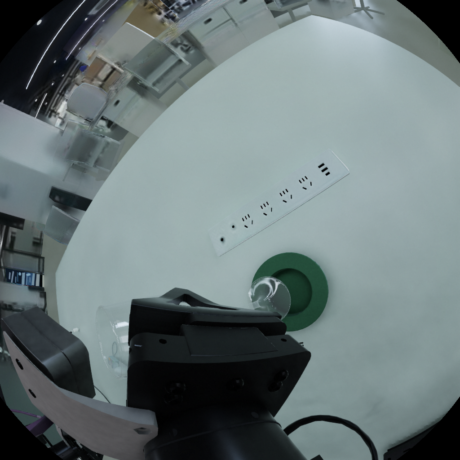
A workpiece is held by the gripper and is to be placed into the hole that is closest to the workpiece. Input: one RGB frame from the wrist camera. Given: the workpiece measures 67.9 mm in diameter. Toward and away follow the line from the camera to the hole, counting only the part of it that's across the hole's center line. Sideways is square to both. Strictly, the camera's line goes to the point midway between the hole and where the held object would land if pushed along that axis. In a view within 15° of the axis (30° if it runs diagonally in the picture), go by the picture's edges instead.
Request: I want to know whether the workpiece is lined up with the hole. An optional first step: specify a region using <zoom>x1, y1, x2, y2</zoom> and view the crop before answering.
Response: <zoom>200, 200, 340, 340</zoom>
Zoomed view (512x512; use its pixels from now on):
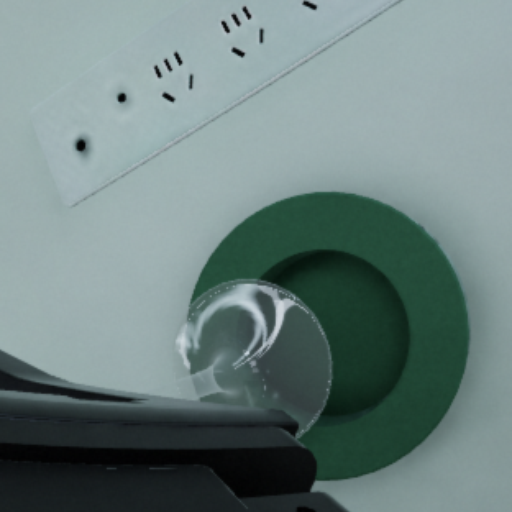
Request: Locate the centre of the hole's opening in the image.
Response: (320, 338)
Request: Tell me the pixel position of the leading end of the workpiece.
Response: (249, 366)
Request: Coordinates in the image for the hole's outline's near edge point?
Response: (403, 304)
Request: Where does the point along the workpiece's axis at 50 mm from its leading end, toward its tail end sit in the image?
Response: (181, 391)
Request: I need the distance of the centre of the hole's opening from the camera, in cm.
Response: 29.8 cm
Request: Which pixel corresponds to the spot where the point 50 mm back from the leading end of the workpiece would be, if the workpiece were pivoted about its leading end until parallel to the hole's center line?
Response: (198, 384)
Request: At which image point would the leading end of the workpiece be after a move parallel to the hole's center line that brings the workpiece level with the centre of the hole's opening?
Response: (270, 358)
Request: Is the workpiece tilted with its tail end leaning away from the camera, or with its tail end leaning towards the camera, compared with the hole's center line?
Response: away
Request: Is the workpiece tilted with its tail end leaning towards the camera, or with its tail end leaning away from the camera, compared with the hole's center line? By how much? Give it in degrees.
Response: away, 8°
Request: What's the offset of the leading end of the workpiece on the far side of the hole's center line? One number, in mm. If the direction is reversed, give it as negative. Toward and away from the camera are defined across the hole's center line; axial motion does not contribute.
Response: 23.1
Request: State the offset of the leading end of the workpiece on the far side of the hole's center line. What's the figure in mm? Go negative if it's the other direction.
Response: 23.1
